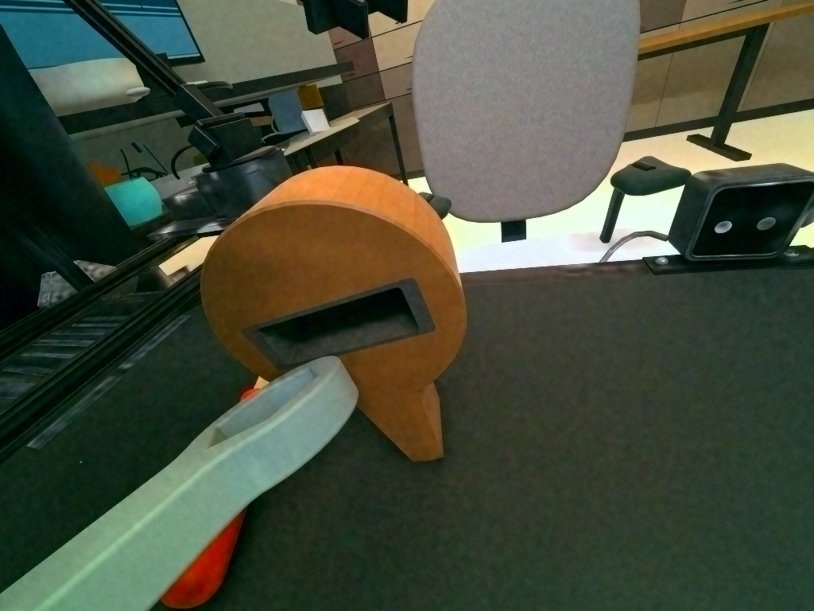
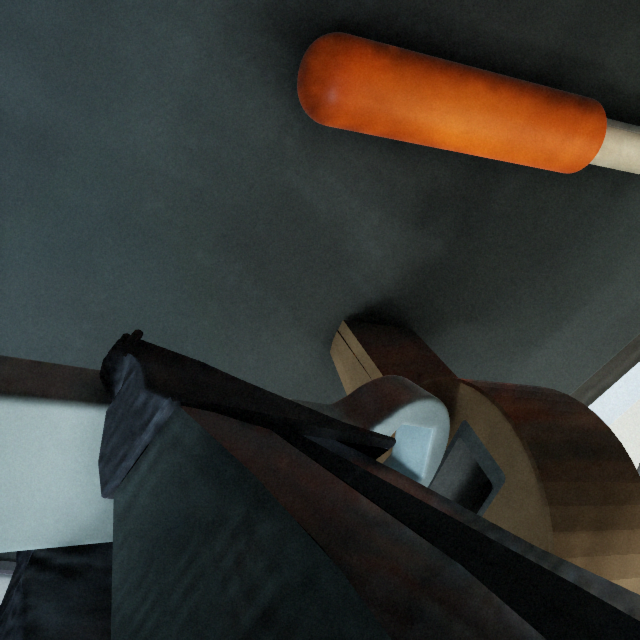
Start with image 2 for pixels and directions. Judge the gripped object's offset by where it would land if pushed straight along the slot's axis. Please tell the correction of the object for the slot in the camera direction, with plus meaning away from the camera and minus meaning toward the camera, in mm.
-1.5 mm

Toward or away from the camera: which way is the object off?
Away from the camera

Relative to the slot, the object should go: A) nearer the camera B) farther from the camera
A

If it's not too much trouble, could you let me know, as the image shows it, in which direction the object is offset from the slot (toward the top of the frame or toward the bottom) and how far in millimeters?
Toward the top of the frame, 14.1 mm

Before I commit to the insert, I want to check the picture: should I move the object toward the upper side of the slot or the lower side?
Move it toward the lower side in the picture.

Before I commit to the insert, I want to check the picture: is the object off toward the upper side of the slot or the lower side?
It's off toward the upper side in the picture.

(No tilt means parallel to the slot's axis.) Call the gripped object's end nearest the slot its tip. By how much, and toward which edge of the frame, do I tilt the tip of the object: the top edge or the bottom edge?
2° toward the bottom edge

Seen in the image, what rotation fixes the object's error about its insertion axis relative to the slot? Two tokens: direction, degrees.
clockwise 13

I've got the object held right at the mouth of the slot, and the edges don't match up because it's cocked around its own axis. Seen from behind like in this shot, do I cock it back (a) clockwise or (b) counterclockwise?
a

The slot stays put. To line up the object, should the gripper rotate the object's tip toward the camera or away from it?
Rotate the tip 27° toward the camera.

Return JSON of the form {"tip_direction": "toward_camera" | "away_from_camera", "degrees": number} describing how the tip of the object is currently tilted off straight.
{"tip_direction": "away_from_camera", "degrees": 27}

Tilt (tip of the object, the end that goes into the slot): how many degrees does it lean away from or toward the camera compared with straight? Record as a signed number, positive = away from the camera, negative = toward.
27°
